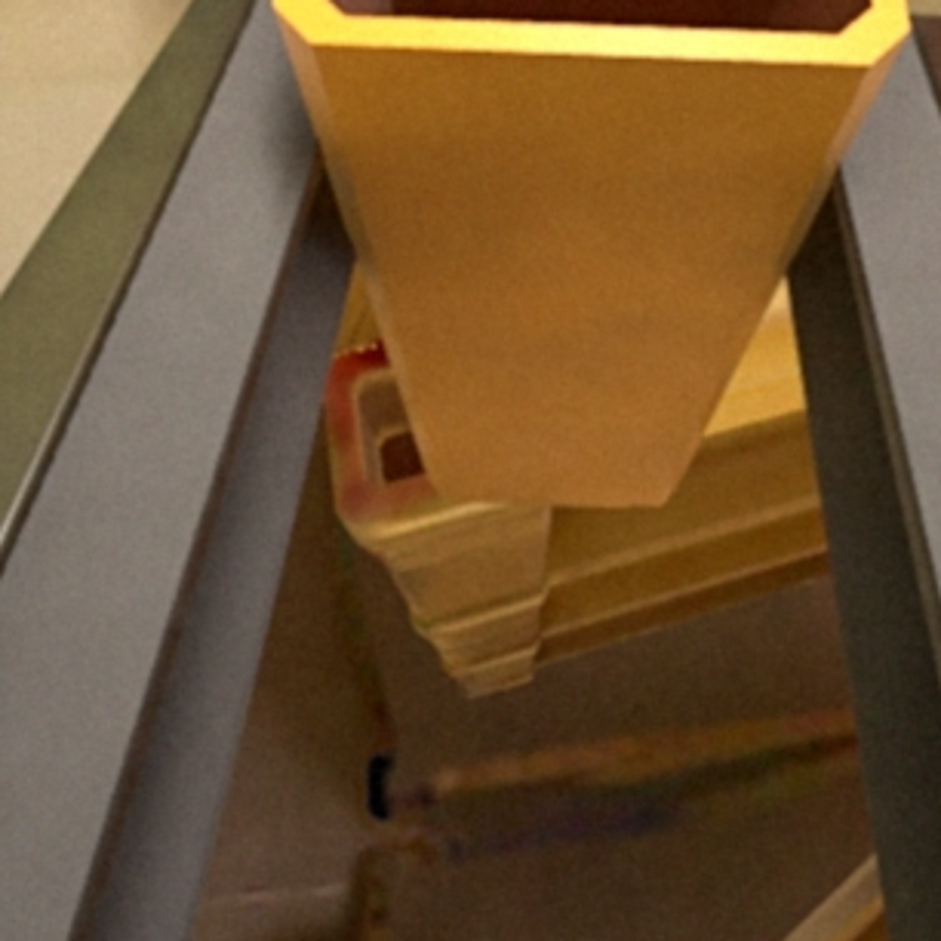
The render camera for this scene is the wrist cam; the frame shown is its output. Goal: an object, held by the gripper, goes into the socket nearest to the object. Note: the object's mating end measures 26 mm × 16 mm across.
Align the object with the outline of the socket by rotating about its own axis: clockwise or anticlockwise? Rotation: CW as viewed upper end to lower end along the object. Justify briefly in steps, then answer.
Across its lower end, its midline runs from (468, 444) to (637, 449)
Matched to the socket, that would run from (470, 469) to (634, 424)
So it's rolled about 16° clockwise
=> anticlockwise

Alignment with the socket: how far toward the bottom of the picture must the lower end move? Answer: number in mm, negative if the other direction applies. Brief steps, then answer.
Lower end at (553, 446), socket at (443, 408)
Gap along the axis ≈ 1.8 mm
Pushed straight in, it lands at (552, 449)
Its miss has a component of 39.6 px toward the bottom of the picture
Scale that way ≈ 6.93 px/mm
Offset = 39.6 / 6.93 = 5.7 mm
=> -5.7

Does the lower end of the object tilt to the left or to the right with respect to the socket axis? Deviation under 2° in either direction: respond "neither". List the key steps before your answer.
Lower end at (553, 446)
50 mm back along its center line: (560, 351)
If it were straight, that would be at (564, 351)
The difference has a component of 3.9 px to the left
At about 8.34 px/mm, that's 3.9 / 8.34 = 0.5 mm
Its upper end leans asin(0.5 / 50) = 1° that way, so its lower end points to the right
=> neither

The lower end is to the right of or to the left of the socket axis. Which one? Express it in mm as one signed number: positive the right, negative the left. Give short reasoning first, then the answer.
Lower end at (553, 446), socket at (443, 408)
Gap along the axis ≈ 1.8 mm
Pushed straight in, it lands at (552, 449)
Its miss has a component of 111.4 px to the right
Scale that way ≈ 6.39 px/mm
Offset = 111.4 / 6.39 = 17.4 mm
=> 17.4

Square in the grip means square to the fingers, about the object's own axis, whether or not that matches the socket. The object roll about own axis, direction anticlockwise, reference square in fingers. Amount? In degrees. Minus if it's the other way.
1

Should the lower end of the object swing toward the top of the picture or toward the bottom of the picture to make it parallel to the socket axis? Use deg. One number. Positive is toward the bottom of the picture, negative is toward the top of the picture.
0

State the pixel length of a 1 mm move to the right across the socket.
6.4
